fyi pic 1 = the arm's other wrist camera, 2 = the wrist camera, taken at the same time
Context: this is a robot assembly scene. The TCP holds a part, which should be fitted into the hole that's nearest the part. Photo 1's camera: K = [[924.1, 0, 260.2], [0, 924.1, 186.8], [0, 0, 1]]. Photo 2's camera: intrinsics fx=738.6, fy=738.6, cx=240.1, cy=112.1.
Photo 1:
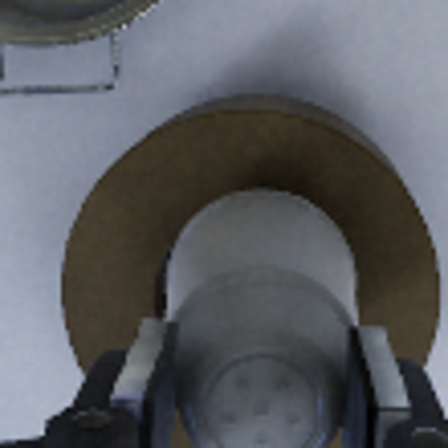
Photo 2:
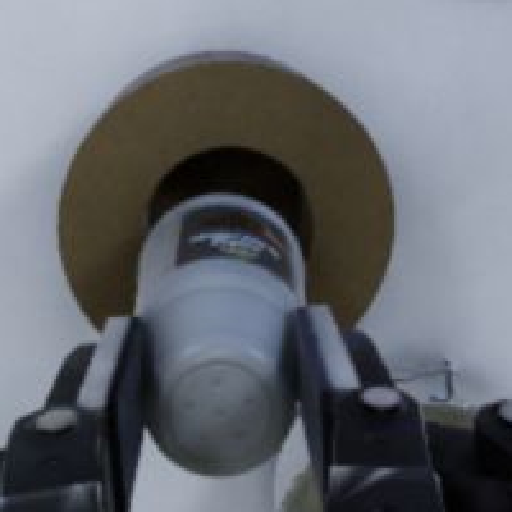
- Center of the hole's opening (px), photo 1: (248, 299)
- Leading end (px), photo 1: (261, 278)
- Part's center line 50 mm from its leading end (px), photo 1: (262, 362)
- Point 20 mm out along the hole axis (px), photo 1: (243, 326)
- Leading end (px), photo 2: (221, 271)
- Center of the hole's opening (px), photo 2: (229, 230)
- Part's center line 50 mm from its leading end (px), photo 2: (219, 355)
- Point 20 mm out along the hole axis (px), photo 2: (233, 254)
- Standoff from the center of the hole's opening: 10 mm
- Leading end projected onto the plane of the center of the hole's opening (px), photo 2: (219, 259)
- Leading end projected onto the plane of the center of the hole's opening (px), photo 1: (262, 268)
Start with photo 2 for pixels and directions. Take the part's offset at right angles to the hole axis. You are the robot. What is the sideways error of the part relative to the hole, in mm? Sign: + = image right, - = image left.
-4 mm
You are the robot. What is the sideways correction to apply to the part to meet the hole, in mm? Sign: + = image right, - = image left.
+4 mm
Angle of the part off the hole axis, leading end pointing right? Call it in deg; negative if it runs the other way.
+3
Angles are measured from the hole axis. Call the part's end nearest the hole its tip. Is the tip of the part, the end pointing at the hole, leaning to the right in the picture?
Yes
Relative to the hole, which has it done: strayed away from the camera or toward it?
away
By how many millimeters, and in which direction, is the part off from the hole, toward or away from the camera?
8 mm away from the camera
